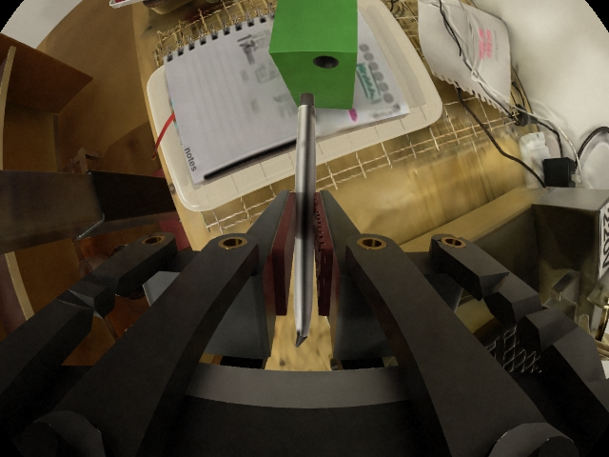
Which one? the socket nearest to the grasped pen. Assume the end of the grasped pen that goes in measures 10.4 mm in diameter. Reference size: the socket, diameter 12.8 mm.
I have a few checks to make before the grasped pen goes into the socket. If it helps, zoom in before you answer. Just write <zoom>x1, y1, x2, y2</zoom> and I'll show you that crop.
<zoom>200, 0, 380, 180</zoom>
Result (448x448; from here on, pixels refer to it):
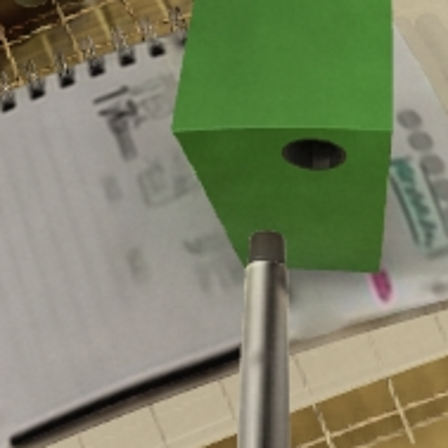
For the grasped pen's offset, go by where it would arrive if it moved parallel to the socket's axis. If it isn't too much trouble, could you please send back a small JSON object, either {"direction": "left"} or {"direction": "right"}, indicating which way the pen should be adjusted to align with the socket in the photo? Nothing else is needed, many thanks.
{"direction": "right"}
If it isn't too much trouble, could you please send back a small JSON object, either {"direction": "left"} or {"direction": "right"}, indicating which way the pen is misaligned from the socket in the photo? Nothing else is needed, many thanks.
{"direction": "left"}
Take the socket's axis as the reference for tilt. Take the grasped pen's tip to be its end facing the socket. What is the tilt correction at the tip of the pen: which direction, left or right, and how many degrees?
Right, 3°
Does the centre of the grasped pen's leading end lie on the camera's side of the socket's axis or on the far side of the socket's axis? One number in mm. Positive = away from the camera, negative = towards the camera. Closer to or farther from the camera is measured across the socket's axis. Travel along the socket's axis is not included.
-4.4
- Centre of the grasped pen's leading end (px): (267, 235)
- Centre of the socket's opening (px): (314, 154)
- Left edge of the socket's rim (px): (285, 152)
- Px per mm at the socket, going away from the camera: 2.1
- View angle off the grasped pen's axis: 69°
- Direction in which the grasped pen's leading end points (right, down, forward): [0.02, -0.99, -0.17]
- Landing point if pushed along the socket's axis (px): (275, 142)
